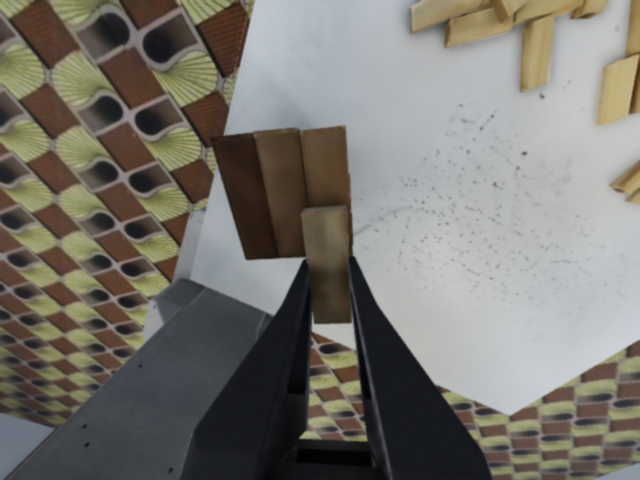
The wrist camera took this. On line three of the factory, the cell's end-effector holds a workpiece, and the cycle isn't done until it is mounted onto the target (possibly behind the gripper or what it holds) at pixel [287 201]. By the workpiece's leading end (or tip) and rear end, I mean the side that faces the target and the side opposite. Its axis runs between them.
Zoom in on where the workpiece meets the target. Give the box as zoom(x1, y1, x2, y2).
zoom(130, 30, 520, 420)
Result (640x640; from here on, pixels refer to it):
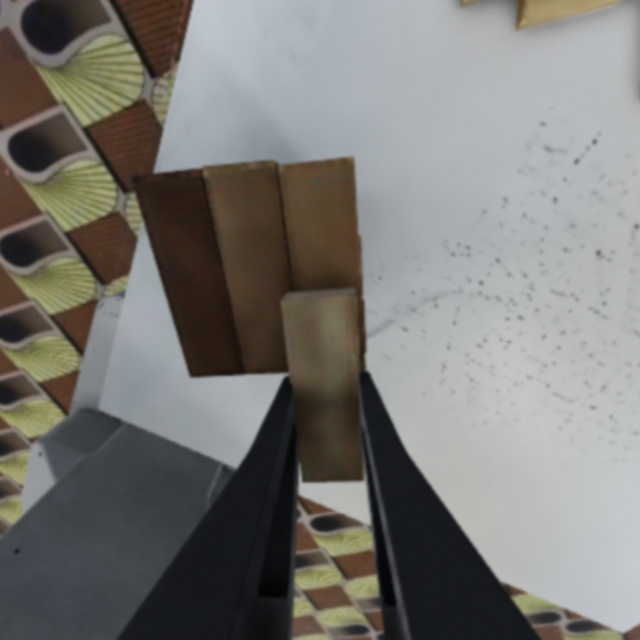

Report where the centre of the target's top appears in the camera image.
[258, 281]

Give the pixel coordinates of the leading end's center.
[327, 382]

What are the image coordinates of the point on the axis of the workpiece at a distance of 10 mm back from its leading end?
[327, 395]

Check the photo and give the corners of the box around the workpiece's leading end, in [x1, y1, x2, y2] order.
[286, 287, 362, 460]

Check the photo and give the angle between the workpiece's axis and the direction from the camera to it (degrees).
25.9 deg

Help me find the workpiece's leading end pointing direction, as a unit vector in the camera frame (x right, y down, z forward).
[0.07, -0.33, 0.94]

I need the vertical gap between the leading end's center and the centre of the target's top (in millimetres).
5 mm

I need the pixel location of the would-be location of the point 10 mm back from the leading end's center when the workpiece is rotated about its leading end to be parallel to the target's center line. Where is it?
[327, 397]

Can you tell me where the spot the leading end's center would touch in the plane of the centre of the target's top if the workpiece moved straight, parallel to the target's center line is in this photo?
[327, 375]

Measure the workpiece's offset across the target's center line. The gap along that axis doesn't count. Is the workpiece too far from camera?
Yes

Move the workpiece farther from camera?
No

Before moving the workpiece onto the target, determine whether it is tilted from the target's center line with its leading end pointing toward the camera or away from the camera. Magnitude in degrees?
Away, 3.7 deg

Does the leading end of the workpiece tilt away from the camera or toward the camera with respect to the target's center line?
Away

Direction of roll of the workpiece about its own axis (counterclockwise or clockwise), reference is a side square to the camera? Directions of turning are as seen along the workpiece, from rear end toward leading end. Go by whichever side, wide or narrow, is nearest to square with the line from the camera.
Counterclockwise

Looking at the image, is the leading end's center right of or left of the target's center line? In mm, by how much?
Right, 34 mm

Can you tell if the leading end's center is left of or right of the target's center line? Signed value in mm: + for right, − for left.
34

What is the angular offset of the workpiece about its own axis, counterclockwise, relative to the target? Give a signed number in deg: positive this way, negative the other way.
-1.4

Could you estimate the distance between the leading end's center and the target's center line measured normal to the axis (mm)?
43 mm
